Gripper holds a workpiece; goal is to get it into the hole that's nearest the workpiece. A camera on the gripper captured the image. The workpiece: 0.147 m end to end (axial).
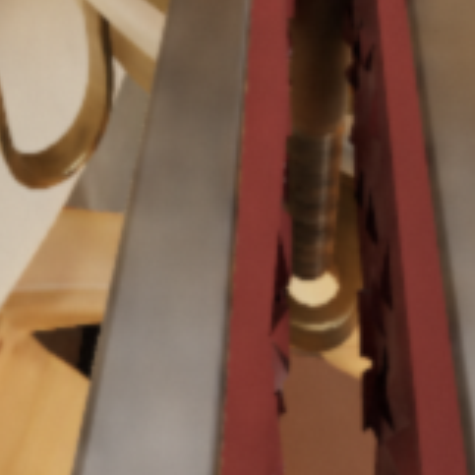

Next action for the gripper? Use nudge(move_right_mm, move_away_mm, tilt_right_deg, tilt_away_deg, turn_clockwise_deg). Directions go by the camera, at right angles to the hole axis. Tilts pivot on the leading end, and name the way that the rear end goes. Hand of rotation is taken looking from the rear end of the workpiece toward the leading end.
nudge(0.7, 0.1, -4, 4, 0)
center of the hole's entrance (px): (311, 273)
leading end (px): (305, 255)
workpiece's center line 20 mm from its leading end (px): (312, 145)
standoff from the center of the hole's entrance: 3.4 mm
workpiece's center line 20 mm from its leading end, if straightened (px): (298, 132)
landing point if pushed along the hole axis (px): (306, 274)
